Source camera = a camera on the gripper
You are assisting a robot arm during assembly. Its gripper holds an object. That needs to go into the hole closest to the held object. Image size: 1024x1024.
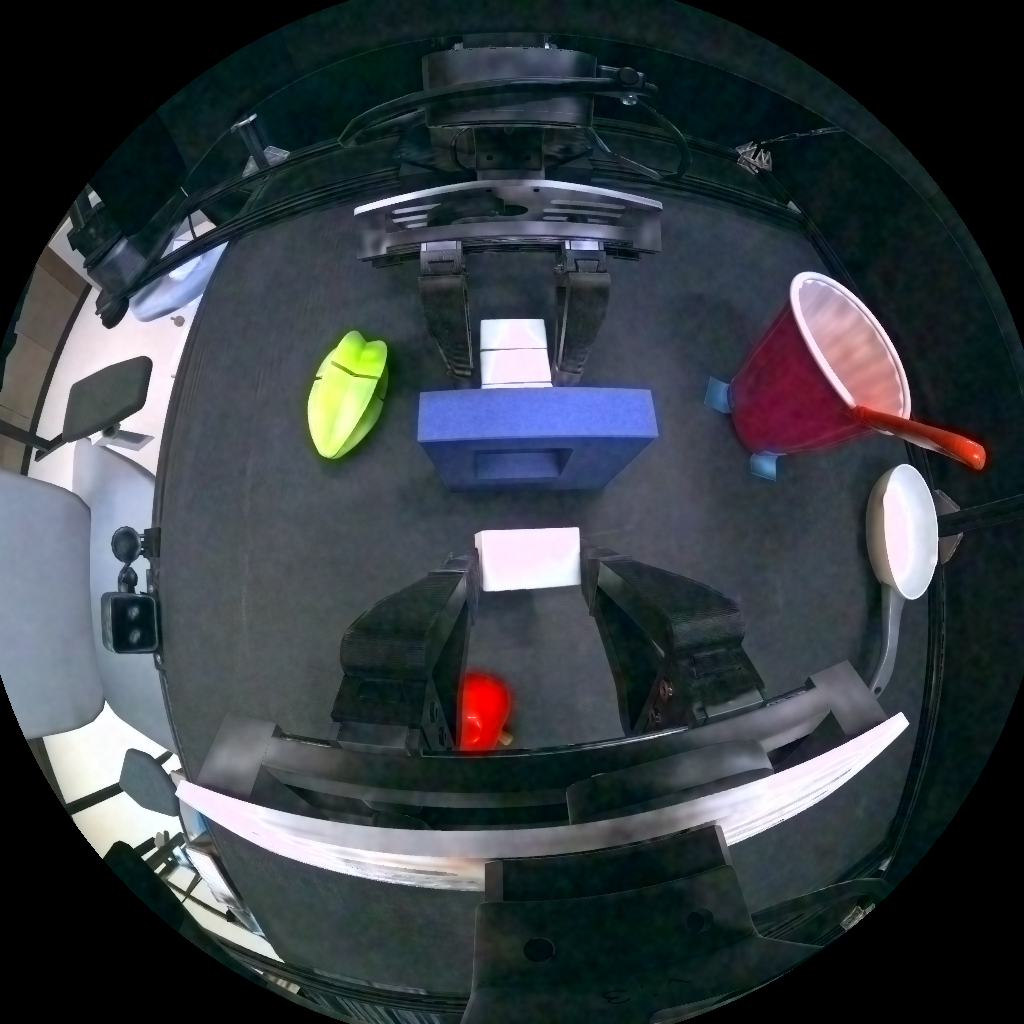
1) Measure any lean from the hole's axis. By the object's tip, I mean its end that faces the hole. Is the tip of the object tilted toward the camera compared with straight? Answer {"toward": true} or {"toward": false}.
{"toward": true}
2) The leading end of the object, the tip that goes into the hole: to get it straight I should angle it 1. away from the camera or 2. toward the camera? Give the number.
1
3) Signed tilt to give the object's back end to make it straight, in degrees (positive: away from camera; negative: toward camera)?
-5°
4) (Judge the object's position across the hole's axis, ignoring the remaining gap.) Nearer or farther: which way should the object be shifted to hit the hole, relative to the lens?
Farther
